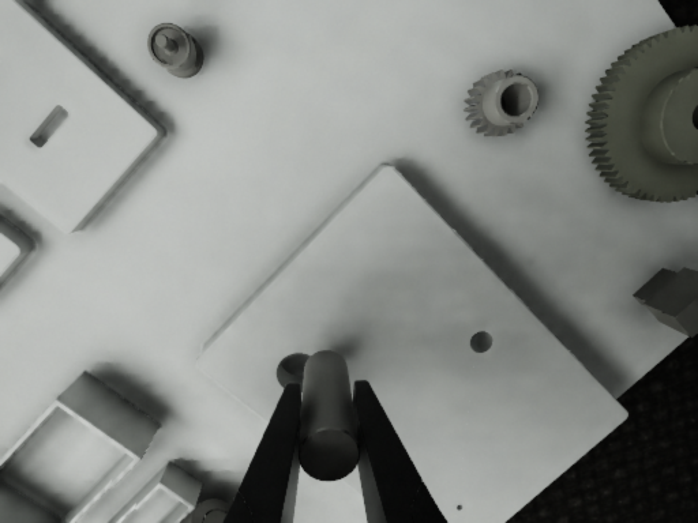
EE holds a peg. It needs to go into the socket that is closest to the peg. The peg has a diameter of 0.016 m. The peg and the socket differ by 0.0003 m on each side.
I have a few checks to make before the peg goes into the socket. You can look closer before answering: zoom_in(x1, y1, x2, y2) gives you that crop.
zoom_in(260, 260, 460, 460)
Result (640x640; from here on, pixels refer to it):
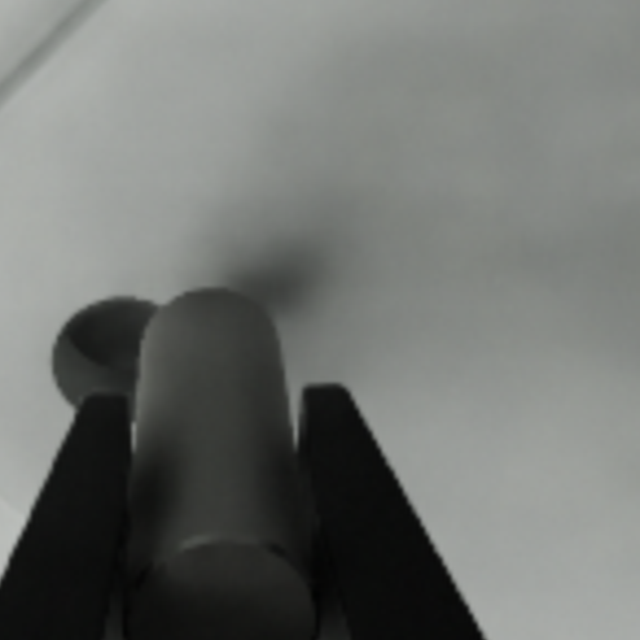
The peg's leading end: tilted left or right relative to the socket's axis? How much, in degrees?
Right, 1°
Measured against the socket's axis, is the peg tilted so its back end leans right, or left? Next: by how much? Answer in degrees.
Left, 1°
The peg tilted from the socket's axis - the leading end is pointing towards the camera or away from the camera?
Away
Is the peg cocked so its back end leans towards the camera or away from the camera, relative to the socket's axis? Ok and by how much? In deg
Towards, 2°
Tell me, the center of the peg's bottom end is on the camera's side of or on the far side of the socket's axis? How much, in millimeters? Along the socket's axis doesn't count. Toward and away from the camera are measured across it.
Camera's side, 6 mm
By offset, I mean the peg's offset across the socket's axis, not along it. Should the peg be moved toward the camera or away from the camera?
away from the camera
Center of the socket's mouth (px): (122, 361)
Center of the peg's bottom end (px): (210, 351)
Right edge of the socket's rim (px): (192, 360)
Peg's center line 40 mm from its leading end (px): (219, 557)
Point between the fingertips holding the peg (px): (201, 417)
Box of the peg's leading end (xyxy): [140, 286, 280, 414]
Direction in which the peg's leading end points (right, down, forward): [-0.07, -0.21, 0.98]
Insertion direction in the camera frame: [-0.08, -0.24, 0.97]
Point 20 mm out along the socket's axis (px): (116, 451)
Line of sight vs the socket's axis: 28°
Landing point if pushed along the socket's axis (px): (208, 316)
